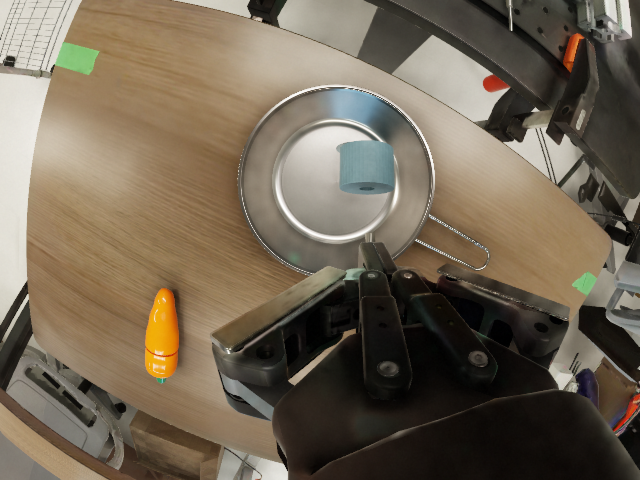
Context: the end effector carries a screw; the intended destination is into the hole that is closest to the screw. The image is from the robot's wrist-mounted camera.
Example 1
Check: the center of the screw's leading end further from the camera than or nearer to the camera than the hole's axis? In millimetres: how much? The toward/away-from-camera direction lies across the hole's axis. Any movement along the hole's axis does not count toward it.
Unclear from this view: probably between 7 mm nearer and 4 mm further. A closer look or another angle would help.
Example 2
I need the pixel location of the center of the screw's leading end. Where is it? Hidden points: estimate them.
(370,233)
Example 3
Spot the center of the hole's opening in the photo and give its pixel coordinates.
(366,188)
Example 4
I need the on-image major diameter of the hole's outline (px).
15
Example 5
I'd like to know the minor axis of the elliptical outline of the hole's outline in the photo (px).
3
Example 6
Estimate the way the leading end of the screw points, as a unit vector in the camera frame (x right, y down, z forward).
[-0.03, -0.99, 0.10]
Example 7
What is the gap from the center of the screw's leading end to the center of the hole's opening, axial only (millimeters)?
26
